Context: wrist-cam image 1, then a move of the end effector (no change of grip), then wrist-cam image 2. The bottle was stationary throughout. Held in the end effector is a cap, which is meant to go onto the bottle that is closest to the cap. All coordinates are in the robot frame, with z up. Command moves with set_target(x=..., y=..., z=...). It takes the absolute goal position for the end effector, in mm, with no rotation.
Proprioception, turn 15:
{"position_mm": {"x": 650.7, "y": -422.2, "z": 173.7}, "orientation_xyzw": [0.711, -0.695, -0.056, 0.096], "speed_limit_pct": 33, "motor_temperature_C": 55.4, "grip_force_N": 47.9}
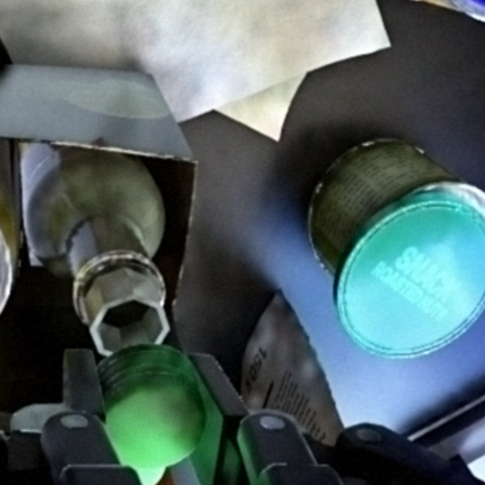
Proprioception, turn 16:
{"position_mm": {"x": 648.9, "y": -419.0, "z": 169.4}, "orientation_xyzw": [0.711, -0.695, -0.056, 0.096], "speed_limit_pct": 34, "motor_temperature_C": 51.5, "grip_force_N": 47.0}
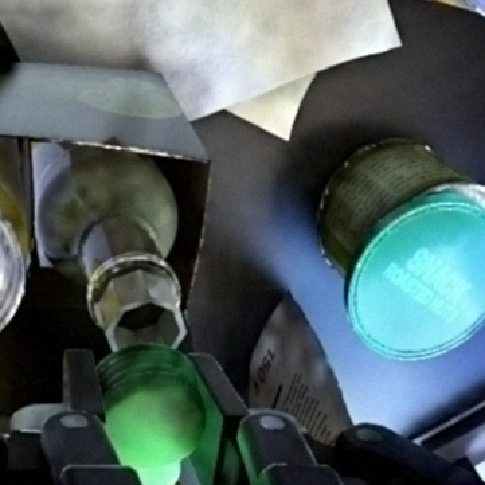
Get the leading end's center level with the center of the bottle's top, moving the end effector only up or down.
set_target(x=648.9, y=-419.0, z=155.7)
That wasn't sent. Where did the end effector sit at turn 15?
{"x": 650.7, "y": -422.2, "z": 173.7}
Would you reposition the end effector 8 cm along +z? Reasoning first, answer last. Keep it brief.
Now at {"x": 648.9, "y": -419.0, "z": 169.4}
Move by {"x": 0.0, "y": 0.0, "z": 80.0}
x: 648.9 + 0.0 = 648.9
y: -419.0 + 0.0 = -419.0
z: 169.4 + 80.0 = 249.4
=> set_target(x=648.9, y=-419.0, z=249.4)
